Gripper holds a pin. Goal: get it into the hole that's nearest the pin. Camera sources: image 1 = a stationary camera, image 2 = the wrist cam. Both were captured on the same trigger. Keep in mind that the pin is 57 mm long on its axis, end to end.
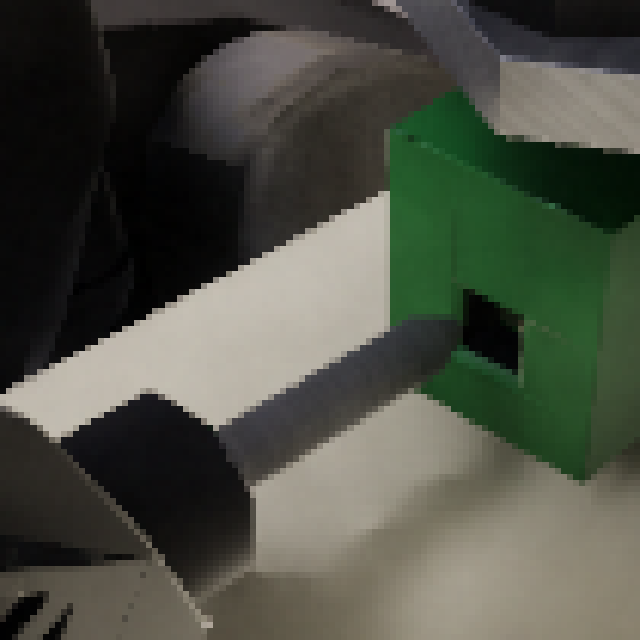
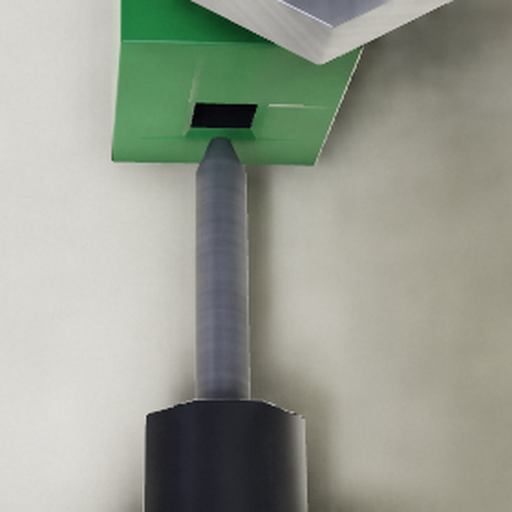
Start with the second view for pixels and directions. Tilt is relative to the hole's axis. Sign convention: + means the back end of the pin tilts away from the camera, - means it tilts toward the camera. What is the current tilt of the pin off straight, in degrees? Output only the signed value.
-4

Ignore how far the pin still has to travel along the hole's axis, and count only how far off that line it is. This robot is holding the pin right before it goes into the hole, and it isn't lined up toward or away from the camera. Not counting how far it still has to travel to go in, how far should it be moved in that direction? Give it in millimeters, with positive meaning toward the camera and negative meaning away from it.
-2.5 mm
